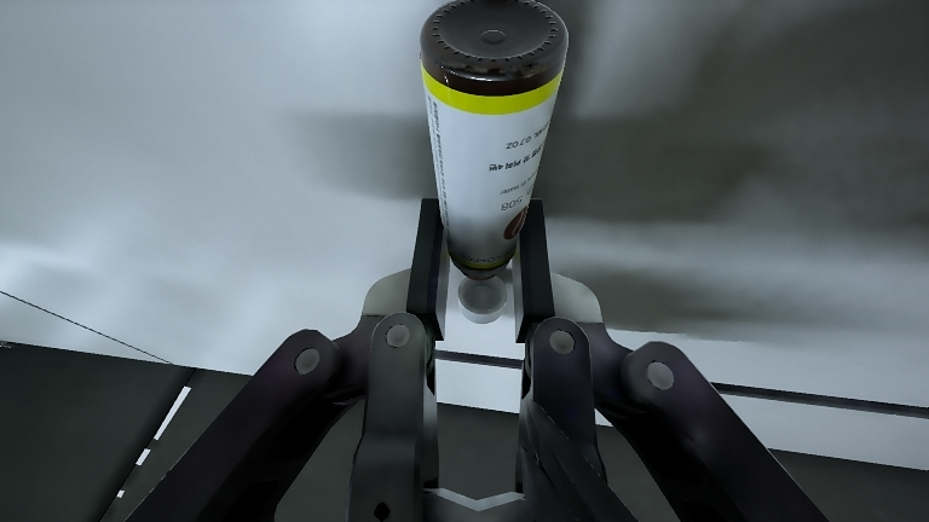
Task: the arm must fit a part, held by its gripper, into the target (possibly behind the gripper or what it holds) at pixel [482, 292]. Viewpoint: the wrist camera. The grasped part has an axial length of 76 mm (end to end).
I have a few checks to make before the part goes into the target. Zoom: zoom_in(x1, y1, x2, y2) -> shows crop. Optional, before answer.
zoom_in(310, 70, 610, 370)
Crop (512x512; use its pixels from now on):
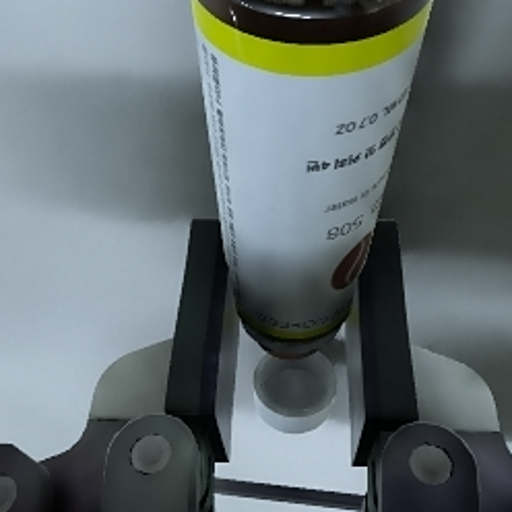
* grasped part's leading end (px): (290, 326)
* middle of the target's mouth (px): (295, 379)
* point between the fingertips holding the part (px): (293, 254)
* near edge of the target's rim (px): (293, 411)
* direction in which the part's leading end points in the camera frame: [0.01, 0.48, 0.88]
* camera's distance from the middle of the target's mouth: 14.0 cm
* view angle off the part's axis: 29°
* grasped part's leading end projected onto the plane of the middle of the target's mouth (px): (287, 387)
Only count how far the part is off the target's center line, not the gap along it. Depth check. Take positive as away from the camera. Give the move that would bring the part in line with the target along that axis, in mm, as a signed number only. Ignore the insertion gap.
+2.4
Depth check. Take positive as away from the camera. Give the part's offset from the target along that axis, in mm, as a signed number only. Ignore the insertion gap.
-2.4
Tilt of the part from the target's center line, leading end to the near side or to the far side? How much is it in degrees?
7° to the far side
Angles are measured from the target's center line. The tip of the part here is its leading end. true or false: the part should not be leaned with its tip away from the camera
true
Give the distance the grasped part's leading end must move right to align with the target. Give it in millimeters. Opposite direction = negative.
+1.9
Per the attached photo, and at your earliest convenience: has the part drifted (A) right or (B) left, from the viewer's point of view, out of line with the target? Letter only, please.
B
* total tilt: 7°
